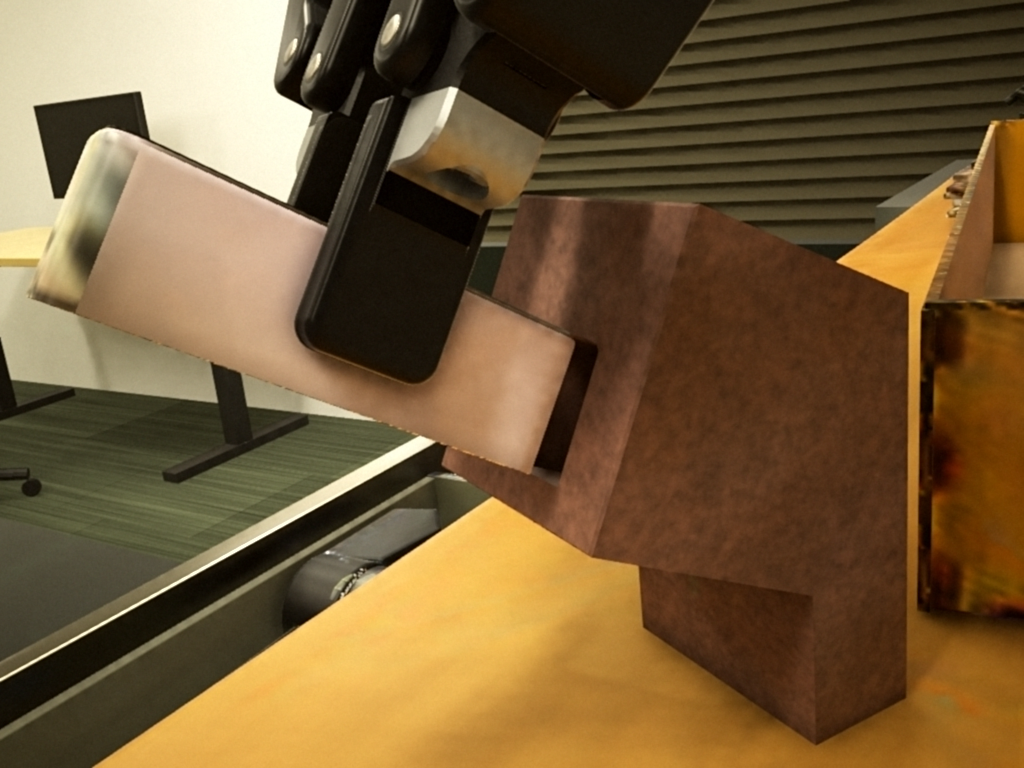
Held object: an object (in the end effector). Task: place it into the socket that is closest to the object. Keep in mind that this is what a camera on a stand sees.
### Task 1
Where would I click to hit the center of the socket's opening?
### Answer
[552, 404]
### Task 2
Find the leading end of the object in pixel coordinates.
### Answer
[537, 402]
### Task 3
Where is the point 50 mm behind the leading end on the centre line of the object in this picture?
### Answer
[274, 296]
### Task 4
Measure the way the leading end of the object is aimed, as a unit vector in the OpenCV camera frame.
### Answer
[0.80, 0.33, 0.51]
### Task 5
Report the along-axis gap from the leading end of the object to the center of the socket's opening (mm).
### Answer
4.4 mm
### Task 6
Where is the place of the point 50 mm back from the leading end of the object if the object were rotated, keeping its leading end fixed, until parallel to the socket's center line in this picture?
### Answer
[263, 330]
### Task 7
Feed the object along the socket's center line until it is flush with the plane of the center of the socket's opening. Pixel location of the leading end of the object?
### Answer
[558, 407]
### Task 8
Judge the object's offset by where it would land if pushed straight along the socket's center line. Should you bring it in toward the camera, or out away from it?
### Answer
Out away from it
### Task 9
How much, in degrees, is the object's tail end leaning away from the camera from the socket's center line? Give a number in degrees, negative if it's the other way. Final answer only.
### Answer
0
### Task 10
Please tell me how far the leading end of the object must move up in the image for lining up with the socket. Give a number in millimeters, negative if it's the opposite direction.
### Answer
0.3
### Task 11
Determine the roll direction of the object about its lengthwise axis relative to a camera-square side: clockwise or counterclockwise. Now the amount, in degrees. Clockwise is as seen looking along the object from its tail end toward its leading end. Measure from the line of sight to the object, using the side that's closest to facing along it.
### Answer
Counterclockwise, 5 degrees
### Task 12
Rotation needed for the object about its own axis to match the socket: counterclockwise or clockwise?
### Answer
Clockwise
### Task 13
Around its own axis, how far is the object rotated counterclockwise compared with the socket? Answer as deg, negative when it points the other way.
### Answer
5
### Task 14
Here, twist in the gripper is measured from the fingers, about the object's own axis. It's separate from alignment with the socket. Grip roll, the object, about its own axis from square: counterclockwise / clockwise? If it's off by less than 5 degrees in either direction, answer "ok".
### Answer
ok
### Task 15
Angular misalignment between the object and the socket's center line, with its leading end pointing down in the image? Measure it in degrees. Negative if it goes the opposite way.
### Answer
6
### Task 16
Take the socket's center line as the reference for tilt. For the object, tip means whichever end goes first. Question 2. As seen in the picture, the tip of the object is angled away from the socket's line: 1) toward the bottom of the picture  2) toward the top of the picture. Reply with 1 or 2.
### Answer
1
